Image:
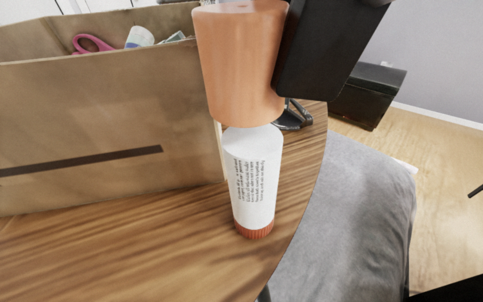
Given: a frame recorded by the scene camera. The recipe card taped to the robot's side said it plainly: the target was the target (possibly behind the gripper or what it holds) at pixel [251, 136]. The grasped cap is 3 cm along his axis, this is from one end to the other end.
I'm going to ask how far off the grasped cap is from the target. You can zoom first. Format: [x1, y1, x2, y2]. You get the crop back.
[160, 0, 400, 240]
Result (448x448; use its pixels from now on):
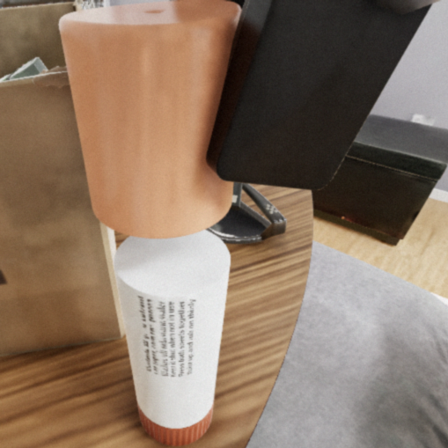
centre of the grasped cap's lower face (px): (161,198)
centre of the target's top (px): (171,255)
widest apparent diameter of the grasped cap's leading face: 140 px
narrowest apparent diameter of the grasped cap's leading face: 72 px
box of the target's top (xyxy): [113, 223, 231, 296]
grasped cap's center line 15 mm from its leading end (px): (158,119)
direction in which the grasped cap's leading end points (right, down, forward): [0.05, 0.72, 0.69]

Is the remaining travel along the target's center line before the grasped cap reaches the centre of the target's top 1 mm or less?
no
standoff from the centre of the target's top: 15.3 mm
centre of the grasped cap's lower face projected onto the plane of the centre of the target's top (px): (164,258)
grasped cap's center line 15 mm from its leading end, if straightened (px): (157,119)

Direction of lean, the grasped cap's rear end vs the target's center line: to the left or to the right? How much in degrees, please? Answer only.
0°

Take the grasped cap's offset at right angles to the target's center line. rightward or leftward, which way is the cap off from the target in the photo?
leftward

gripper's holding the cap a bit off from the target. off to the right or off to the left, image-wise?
to the left

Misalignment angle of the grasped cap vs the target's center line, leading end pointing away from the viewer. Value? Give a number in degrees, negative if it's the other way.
1

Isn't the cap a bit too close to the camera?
Yes

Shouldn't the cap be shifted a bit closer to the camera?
No
